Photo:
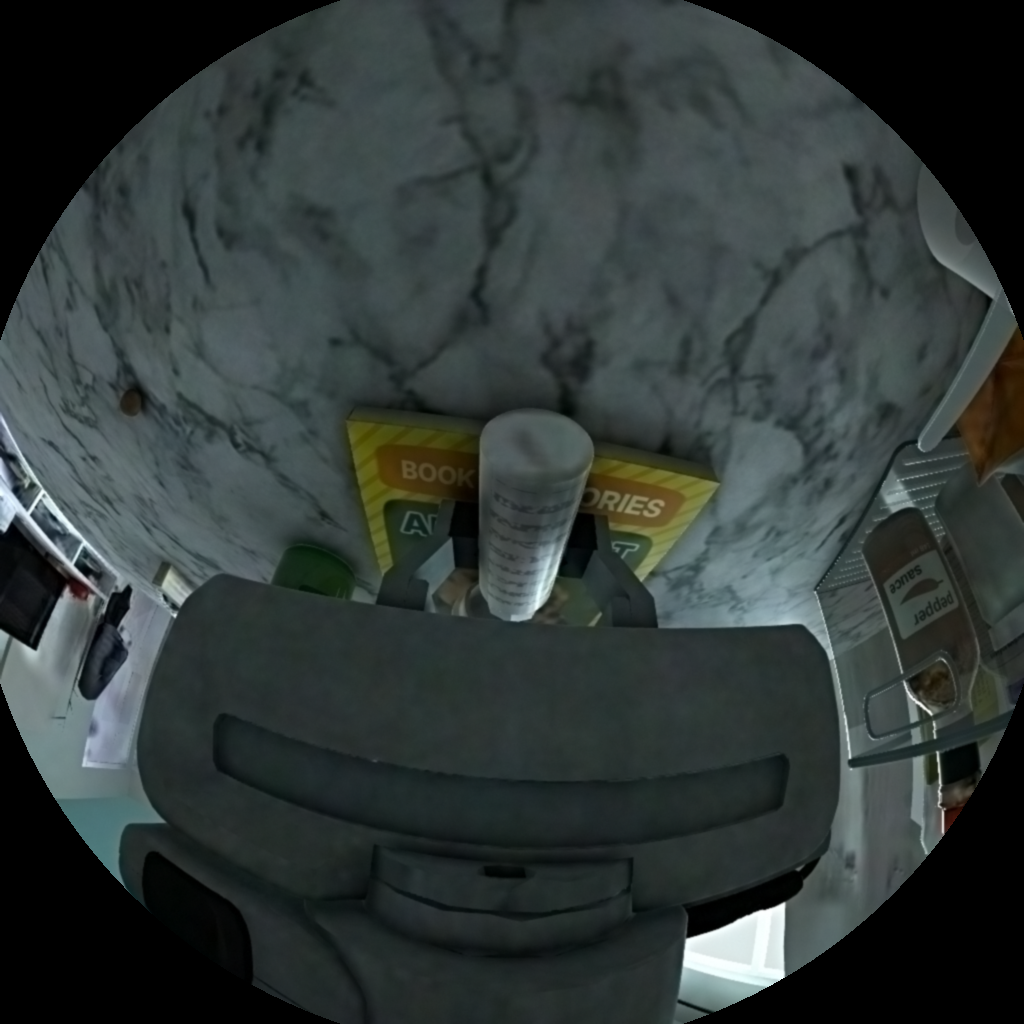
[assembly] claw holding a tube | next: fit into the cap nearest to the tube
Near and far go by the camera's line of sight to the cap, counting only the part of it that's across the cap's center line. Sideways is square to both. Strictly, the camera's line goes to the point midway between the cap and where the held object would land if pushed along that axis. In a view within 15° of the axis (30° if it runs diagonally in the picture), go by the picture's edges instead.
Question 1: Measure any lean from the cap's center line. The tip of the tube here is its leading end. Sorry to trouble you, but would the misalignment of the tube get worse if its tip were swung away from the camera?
Yes

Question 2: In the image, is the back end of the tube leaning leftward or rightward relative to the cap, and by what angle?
Leftward, 13°

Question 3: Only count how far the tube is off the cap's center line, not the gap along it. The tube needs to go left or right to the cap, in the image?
Left
